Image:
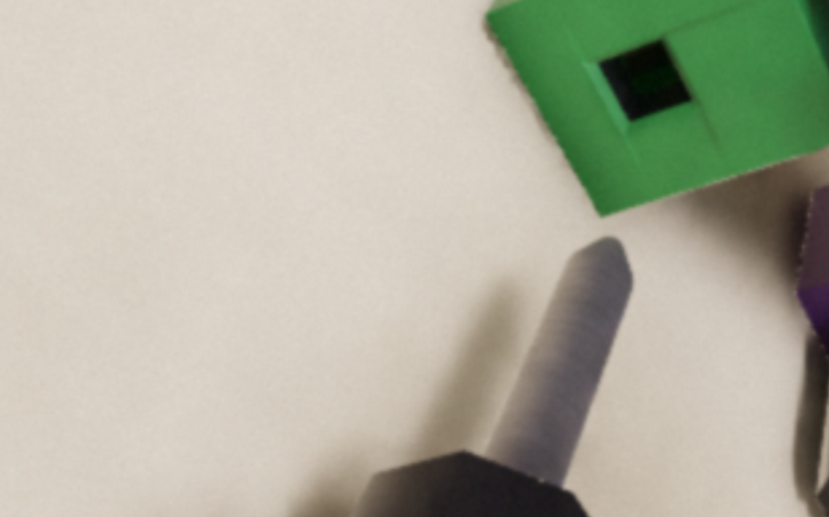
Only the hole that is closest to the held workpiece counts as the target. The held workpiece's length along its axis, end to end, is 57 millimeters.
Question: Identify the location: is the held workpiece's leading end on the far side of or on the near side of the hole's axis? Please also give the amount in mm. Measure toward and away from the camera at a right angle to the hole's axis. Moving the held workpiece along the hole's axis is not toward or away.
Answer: 0.1 mm to the far side

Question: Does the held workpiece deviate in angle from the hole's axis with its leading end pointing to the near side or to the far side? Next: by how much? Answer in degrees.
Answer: 1° to the far side

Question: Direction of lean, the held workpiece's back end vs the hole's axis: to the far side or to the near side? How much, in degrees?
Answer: 1° to the near side

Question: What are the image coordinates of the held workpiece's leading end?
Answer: (610, 245)

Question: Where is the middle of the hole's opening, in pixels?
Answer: (643, 84)

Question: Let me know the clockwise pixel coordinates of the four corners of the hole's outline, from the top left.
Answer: (594, 67), (659, 40), (692, 102), (628, 126)

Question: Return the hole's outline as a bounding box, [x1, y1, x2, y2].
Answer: [594, 40, 692, 126]

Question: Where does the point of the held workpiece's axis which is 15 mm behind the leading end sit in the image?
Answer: (557, 380)

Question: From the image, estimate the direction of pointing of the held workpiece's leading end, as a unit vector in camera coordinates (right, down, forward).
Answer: [0.25, -0.55, 0.80]

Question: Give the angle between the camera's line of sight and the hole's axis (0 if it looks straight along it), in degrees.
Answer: 30

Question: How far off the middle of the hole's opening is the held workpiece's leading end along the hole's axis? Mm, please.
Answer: 22.4 mm

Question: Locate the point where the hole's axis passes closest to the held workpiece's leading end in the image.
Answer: (579, 231)

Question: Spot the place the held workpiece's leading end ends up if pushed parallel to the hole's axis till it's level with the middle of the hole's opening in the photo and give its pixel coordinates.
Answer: (669, 97)
